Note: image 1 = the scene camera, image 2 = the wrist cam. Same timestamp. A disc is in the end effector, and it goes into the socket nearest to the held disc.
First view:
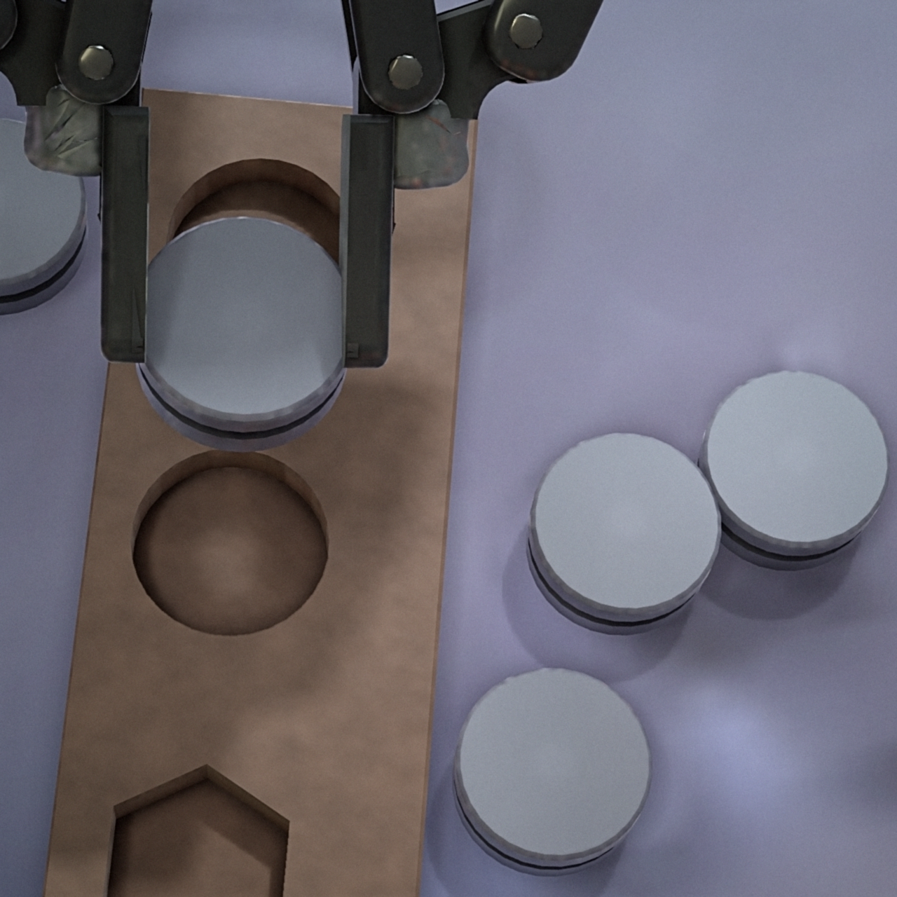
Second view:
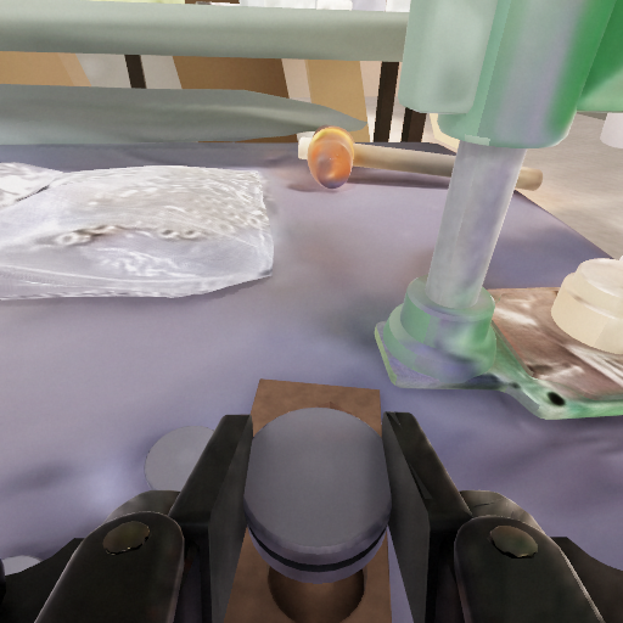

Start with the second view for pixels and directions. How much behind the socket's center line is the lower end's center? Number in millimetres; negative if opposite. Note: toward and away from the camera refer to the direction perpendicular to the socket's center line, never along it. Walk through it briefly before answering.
The second view: lower end at (317, 505), socket at (317, 566)
The first view: lower end at (241, 355), socket at (230, 541)
Let g be the gap along the axis, d the offset away from the second view's camera, and s the offset to the right in the second view
s ≈ -1.3 mm
In the second view it looks 12.2 mm out along the axis: 0.37 g + 0.93 d + 0.01 s = 12.2
In the first view it looks 29.3 mm out along the axis: 0.32 g - 0.94 d + 0.11 s = 29.3
Solving: g = 60.2 mm, d = -10.8 mm
Answer: -10.8
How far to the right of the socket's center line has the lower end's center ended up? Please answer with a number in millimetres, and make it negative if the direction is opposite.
-1.3
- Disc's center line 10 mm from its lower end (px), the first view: (243, 330)
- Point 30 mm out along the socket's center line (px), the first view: (228, 482)
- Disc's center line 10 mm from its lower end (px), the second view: (317, 482)
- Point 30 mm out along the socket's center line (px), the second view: (320, 524)
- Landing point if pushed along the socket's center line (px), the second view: (310, 601)
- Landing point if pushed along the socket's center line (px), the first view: (242, 485)
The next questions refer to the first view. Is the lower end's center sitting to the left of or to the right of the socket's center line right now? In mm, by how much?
2.4 mm right
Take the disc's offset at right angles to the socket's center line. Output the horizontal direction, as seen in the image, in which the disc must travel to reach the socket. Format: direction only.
left
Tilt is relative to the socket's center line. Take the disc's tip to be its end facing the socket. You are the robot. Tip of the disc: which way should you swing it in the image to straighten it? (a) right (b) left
a
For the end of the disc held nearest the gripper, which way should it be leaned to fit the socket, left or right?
left
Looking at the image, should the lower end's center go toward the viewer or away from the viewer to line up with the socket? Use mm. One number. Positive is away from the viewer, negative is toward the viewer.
-10.4
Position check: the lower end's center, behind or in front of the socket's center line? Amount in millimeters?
10.4 mm behind
